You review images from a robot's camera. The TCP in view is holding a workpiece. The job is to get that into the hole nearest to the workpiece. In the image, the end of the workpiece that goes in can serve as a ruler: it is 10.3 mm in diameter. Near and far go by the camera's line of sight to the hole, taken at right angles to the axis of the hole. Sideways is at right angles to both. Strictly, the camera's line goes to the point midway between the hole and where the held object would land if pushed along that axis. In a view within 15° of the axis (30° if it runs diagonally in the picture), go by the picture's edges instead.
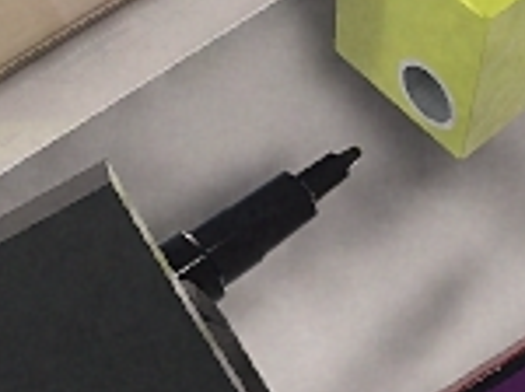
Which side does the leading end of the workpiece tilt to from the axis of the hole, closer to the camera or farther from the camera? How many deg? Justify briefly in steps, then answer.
If it were straight, the workpiece would be seen about 66° from end-on
It's seen about 66° from end-on
Its rear end leans 66 - 66 = 0°
Answer: 0 deg
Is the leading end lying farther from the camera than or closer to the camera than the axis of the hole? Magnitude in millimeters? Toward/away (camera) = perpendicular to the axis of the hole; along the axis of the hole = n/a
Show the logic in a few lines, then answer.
Leading end at (361, 147), hole at (426, 94)
Gap along the axis ≈ 15.1 mm
Pushed straight in, it lands at (421, 104)
Its miss has a component of 10.1 px farther from the camera
Scale that way ≈ 2.55 px/mm
Offset = 10.1 / 2.55 = 4.0 mm
Answer: farther, 4.0 mm
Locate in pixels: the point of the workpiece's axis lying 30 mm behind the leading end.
(232, 242)
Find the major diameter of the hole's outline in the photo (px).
68 px
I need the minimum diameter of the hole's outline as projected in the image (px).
32 px
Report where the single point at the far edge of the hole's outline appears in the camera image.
(413, 103)
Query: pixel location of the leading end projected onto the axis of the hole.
(366, 138)
